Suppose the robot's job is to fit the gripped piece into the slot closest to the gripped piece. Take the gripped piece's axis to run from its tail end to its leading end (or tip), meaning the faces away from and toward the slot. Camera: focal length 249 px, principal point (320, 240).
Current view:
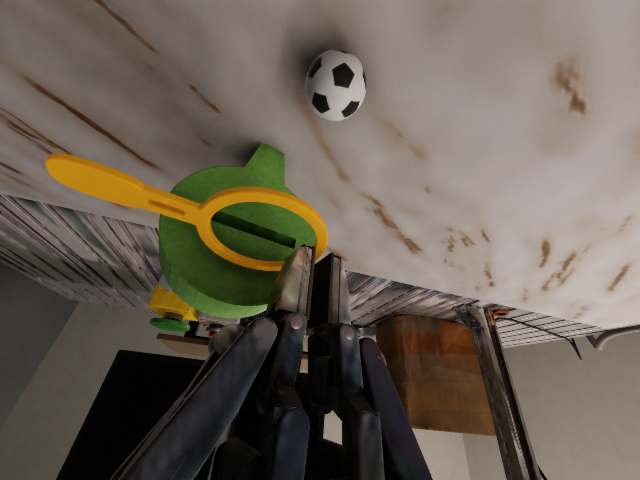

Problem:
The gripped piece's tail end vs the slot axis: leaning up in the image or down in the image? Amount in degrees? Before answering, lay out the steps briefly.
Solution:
Leading end at (245, 264)
50 mm back along its center line: (279, 214)
If it were straight, that would be at (277, 222)
The difference has a component of 8.8 px up in the image
At about 1.96 px/mm, that's 8.8 / 1.96 = 4.5 mm
Its tail end leans asin(4.5 / 50) = 5° that way, so its leading end points down in the image
Final answer: Up, 5 degrees
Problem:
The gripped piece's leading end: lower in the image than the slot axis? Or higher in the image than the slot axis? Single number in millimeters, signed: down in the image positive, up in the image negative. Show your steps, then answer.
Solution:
Leading end at (245, 264), slot at (250, 228)
Gap along the axis ≈ 3.0 mm
Pushed straight in, it lands at (244, 266)
Its miss has a component of 38.7 px down in the image
Scale that way ≈ 1.48 px/mm
Offset = 38.7 / 1.48 = 26.1 mm
Final answer: 26.1
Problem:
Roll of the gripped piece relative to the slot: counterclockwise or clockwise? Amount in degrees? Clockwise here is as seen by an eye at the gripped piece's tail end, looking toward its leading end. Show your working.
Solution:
Across its leading end, its midline runs from (229, 259) to (261, 268)
Matched to the slot, that would run from (229, 259) to (261, 269)
So it's rolled about 1° counterclockwise
Final answer: Counterclockwise, 1 degree
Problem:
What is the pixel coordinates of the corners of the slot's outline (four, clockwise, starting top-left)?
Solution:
(200, 204), (296, 238), (294, 249), (196, 215)
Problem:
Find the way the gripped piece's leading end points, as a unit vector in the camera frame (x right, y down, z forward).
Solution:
[-0.50, 0.50, 0.71]
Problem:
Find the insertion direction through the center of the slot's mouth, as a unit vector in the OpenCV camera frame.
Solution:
[-0.49, 0.43, 0.76]
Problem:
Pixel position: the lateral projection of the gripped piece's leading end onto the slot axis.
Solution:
(251, 225)
